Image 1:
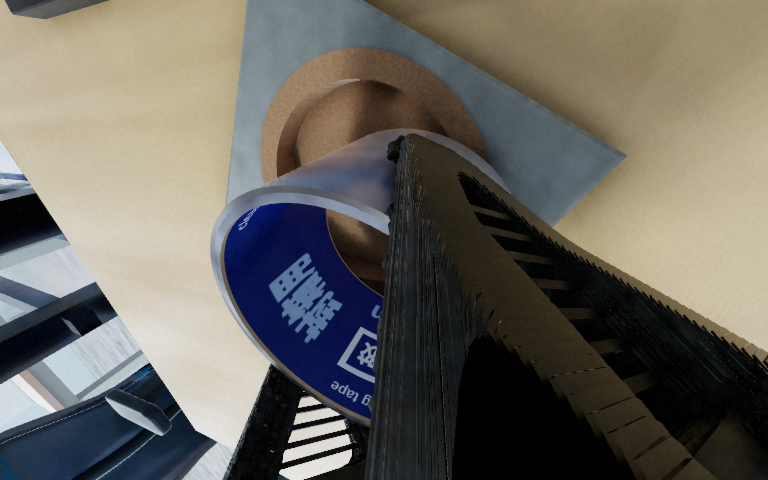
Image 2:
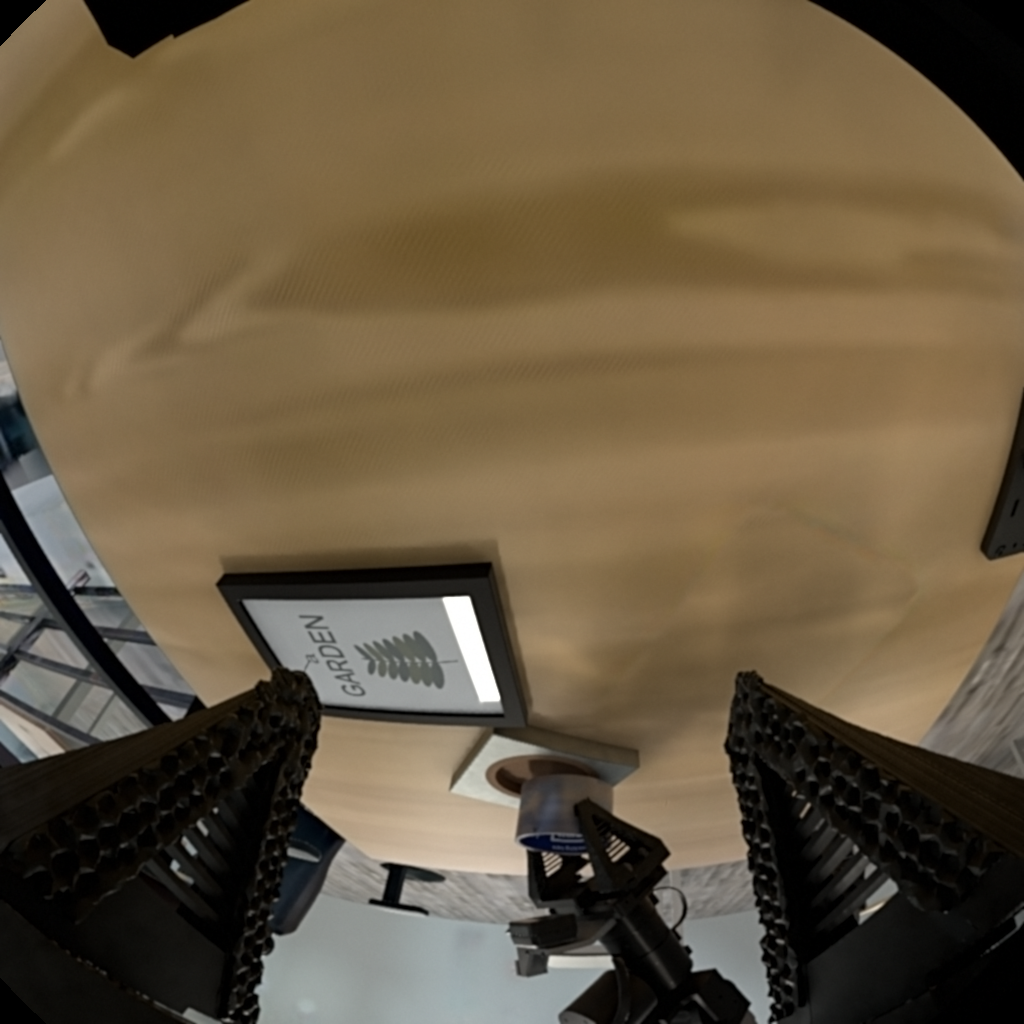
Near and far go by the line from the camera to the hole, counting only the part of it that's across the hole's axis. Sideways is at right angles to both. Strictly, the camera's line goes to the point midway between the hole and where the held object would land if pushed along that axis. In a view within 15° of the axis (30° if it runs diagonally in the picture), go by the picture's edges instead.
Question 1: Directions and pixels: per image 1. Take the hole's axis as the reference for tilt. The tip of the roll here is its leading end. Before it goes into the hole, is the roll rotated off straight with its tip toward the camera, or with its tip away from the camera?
It's rotated with its tip toward the camera.
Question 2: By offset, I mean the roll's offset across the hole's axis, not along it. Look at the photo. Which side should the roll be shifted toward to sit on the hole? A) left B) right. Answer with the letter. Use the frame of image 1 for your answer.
A
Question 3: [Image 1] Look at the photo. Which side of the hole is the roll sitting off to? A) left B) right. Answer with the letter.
B
